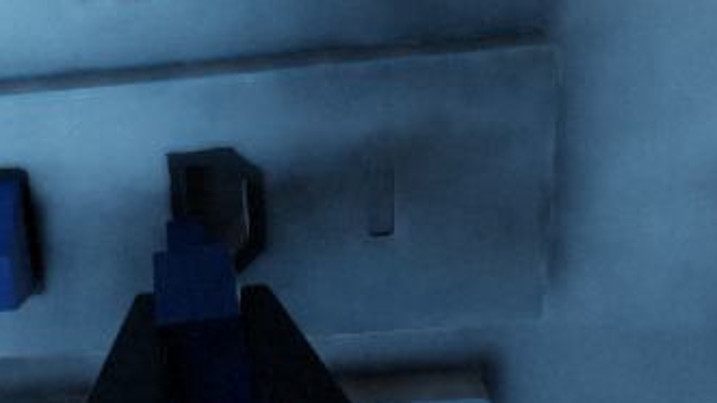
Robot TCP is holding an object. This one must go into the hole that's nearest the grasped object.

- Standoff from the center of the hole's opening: 6 mm

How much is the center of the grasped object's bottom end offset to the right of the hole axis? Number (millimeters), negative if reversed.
-4

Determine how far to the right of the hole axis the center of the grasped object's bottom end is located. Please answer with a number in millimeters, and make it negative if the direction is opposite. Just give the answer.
-4

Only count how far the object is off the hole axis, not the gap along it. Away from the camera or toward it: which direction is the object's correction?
Toward the camera.

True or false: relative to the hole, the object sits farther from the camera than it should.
True
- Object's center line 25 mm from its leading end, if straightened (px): [206, 343]
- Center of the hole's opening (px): [218, 214]

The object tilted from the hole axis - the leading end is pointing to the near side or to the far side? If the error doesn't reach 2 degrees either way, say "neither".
Near side

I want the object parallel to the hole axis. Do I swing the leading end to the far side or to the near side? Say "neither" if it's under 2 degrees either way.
Far side
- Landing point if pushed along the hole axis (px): [195, 242]
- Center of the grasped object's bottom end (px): [197, 258]
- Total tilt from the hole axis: 10 degrees
